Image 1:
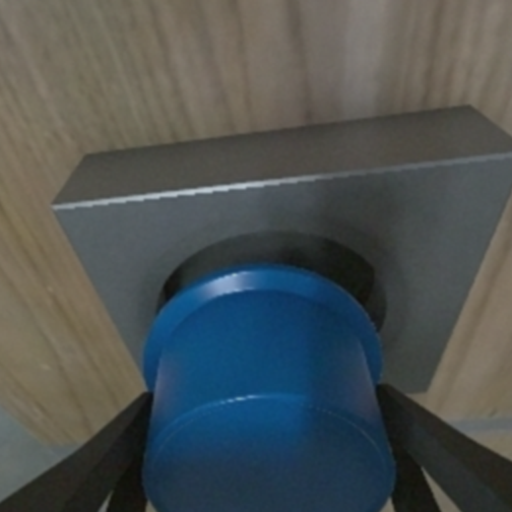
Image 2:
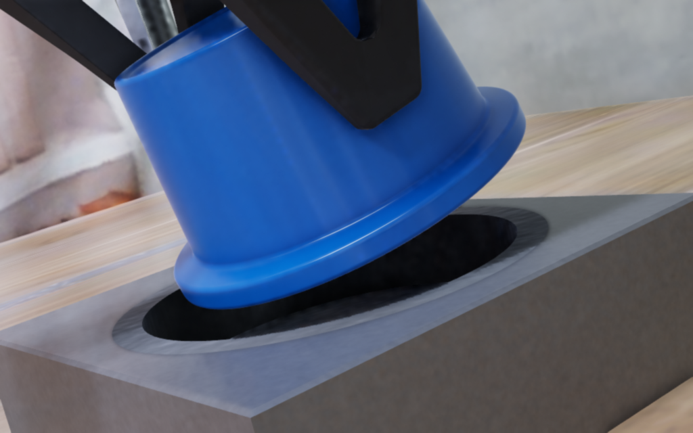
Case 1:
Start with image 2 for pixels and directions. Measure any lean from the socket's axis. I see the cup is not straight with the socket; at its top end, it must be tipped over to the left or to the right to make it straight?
It must be tipped to the right.
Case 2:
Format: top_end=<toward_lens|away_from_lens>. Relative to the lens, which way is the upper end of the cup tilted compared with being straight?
top_end=toward_lens
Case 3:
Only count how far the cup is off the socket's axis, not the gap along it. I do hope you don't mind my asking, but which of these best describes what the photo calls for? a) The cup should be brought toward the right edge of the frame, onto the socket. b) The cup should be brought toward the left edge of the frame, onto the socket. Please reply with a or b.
b
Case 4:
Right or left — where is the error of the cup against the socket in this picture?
Right
